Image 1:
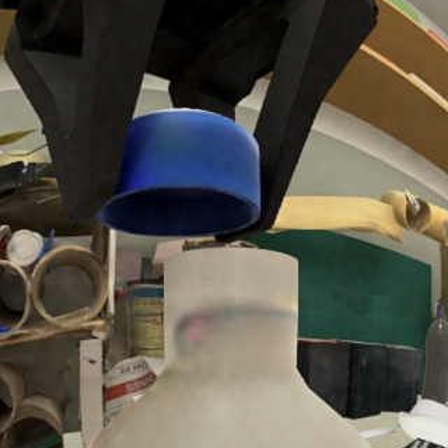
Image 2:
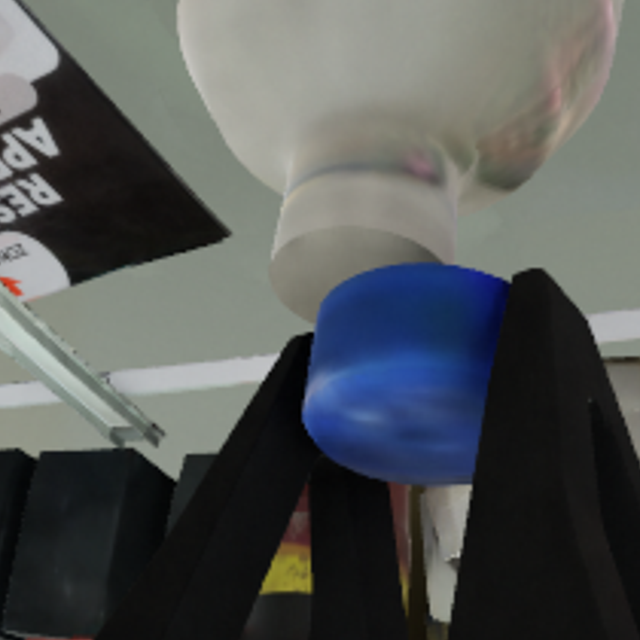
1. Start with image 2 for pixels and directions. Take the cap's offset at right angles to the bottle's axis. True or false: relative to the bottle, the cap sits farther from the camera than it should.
False

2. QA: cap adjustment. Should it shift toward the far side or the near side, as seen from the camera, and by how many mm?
Far side, 3.0 mm

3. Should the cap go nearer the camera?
No

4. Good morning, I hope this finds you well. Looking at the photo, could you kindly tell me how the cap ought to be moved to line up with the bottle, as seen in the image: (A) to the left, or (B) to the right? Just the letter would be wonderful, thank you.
A

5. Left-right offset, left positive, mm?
-9.5 mm

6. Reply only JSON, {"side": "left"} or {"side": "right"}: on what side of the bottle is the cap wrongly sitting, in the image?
{"side": "right"}
